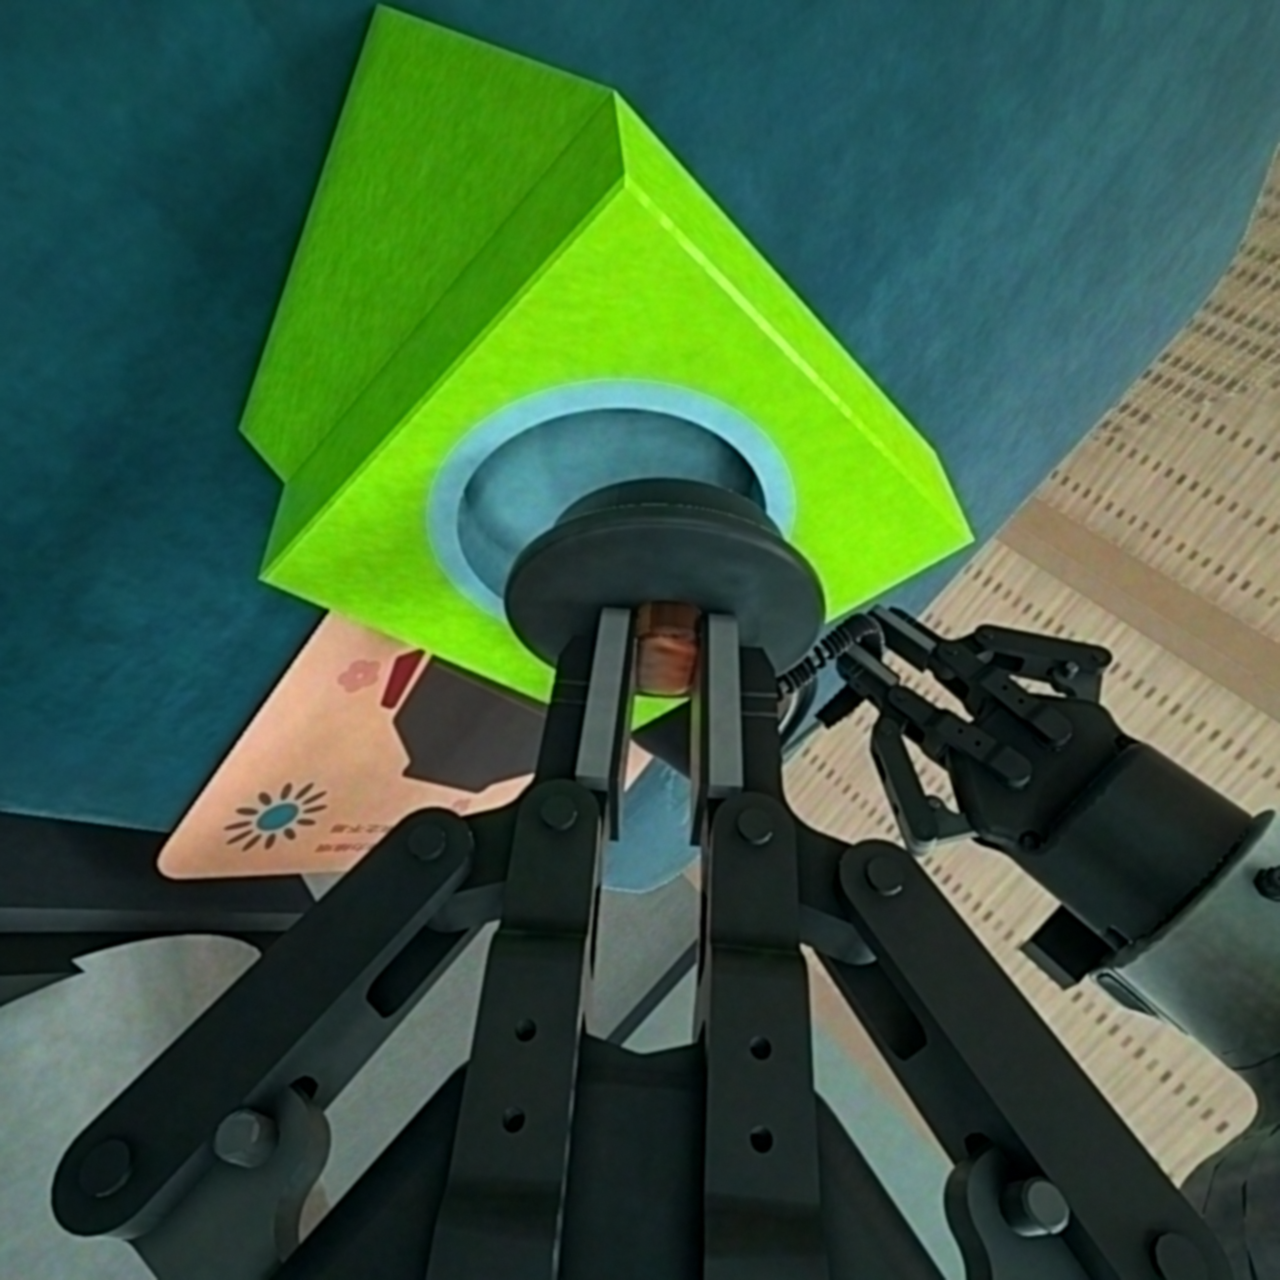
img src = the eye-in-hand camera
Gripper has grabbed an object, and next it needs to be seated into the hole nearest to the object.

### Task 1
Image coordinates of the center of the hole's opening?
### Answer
[613, 535]
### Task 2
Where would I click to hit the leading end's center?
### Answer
[666, 560]
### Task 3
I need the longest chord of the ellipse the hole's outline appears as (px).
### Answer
310
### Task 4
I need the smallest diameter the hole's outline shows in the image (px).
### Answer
220
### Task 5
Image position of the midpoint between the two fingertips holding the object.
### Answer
[665, 670]
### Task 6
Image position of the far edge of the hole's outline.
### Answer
[626, 627]
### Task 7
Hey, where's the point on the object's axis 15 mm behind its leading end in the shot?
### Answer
[662, 621]
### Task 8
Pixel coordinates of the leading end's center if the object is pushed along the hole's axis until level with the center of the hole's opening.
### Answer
[664, 542]
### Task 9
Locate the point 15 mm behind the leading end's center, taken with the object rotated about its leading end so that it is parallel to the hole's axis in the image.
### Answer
[673, 618]
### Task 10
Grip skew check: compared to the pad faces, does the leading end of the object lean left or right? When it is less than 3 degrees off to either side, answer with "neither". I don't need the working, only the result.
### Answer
neither
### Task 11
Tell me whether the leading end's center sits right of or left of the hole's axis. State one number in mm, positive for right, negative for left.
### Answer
10.2
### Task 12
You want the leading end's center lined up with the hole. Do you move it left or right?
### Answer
left
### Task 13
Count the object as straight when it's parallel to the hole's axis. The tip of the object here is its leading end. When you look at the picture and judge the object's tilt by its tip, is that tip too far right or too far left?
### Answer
The tip is too far right.
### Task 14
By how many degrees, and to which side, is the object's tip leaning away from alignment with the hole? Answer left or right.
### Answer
8 degrees, right
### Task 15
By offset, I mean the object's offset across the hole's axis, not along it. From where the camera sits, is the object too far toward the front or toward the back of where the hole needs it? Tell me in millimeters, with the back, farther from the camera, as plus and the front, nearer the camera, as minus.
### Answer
+3.6 mm
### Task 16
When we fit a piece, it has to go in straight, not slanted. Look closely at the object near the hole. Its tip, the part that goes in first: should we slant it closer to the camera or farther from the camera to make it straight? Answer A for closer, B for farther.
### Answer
B
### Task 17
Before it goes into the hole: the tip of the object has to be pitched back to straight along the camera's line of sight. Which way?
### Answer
Away from the lens
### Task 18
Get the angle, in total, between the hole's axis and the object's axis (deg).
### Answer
9
